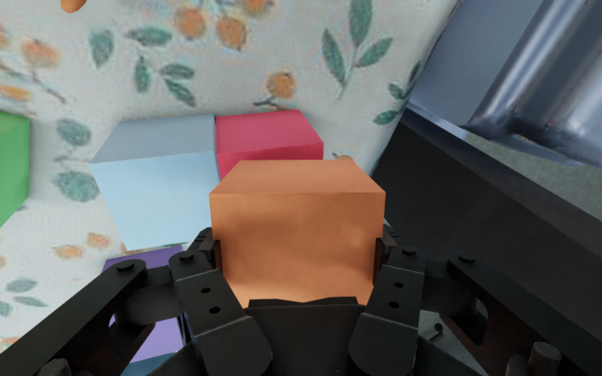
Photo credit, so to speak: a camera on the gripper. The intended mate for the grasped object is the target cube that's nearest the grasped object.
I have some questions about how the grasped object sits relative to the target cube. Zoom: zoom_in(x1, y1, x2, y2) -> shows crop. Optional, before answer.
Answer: zoom_in(140, 100, 390, 350)
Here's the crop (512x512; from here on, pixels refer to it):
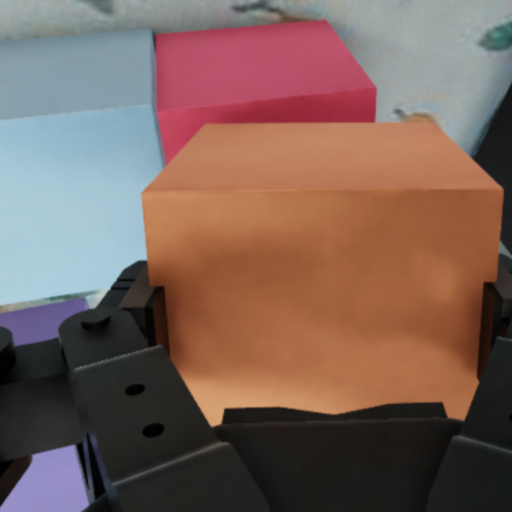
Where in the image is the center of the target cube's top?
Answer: (277, 190)
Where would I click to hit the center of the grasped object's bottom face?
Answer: (320, 230)
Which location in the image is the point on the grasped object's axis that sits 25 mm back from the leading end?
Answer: (321, 262)
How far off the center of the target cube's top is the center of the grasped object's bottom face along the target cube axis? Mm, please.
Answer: 25 mm
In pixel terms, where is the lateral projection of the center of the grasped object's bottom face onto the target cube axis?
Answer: (290, 232)
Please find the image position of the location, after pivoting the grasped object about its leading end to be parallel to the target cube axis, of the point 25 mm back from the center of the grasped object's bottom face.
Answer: (341, 282)
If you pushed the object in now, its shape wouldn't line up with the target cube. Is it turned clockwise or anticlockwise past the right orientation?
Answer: It's turned clockwise past it.
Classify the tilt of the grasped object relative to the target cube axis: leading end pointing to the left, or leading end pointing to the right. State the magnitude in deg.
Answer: 7° right
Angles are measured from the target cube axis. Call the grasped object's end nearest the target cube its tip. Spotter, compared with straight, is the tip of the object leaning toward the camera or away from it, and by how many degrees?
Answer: Away from the camera, 20°
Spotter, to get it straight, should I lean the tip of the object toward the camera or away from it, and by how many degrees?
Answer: Toward the camera, 20°
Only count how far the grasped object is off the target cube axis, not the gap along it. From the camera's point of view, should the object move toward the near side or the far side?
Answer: Toward the near side.
